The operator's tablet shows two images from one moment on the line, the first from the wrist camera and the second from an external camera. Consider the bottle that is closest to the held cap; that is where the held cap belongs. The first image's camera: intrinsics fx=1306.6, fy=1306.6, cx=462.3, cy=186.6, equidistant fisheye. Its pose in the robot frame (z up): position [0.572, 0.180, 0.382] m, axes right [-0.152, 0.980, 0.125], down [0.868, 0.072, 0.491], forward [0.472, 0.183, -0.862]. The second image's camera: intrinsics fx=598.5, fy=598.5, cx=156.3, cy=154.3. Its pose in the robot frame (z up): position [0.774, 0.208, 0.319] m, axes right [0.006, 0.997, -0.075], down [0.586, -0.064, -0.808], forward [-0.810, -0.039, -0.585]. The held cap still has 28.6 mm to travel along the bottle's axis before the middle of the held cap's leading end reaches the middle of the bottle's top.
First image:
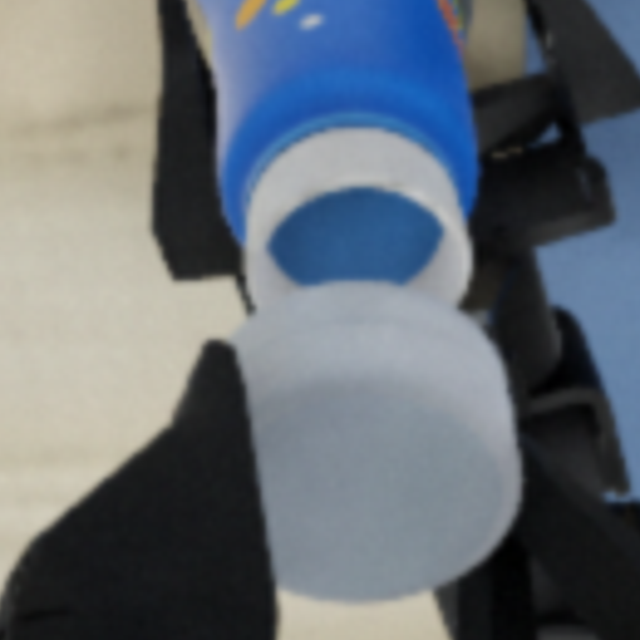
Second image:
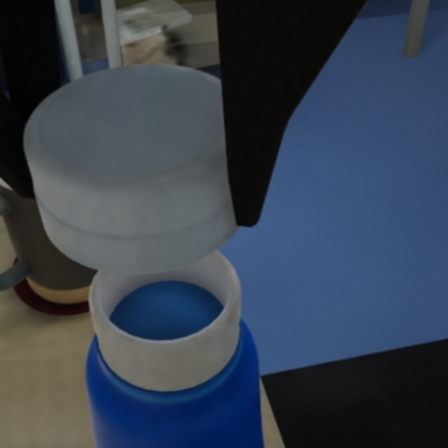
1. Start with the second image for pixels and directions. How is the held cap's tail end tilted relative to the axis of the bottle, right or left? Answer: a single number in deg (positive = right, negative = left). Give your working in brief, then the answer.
Leading end at (145, 198)
20 mm back along its center line: (134, 114)
If it were straight, that would be at (135, 113)
The difference has a component of 1.6 px left
At about 5.56 px/mm, that's 1.6 / 5.56 = 0.3 mm
Its tail end leans asin(0.3 / 20) = 1° that way, so its leading end points right
So: -1

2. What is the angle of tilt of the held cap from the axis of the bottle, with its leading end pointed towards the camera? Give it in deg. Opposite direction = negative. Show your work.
If it were straight, the held cap would be seen about 50° from end-on
It's seen about 49° from end-on
Its tail end leans 50 - 49 = 1° towards the camera, so its leading end points away from the camera
So: -1

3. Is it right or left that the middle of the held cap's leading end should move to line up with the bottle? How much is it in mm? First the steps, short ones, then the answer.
Leading end at (145, 198), bottle at (163, 285)
Gap along the axis ≈ 28.6 mm
Pushed straight on, it lands at (156, 294)
Its miss has a component of 8.8 px left
Scale that way ≈ 4.36 px/mm
Offset = 8.8 / 4.36 = 2.0 mm
So: Right, 2.0 mm

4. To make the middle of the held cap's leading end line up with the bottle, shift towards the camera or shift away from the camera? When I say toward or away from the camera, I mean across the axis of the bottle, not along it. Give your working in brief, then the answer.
The second image: leading end at (145, 198), bottle at (163, 285)
The first image: leading end at (356, 401), bottle at (359, 272)
Let g be the gap along the axis, d the offset away from the second image's camera, and s the offset to the right in the second image
s ≈ -2.0 mm
In the second image it looks 17.2 mm out along the axis: 0.67 g + 0.74 d + 0.01 s = 17.2
In the first image it looks 17.5 mm out along the axis: 0.55 g - 0.83 d + 0.11 s = 17.5
Solving: g = 28.5 mm, d = -2.5 mm
So: Away
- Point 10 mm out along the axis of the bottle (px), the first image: (362, 309)
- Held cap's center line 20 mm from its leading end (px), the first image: (363, 502)
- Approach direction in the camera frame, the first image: [-0.13, -0.49, 0.86]
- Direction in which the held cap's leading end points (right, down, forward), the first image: [-0.11, -0.50, 0.86]
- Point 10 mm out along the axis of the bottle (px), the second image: (160, 254)
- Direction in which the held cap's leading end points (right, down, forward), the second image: [0.09, 0.80, 0.60]
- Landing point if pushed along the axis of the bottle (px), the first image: (345, 286)

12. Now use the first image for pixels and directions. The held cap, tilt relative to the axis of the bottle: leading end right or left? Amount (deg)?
Right, 1°
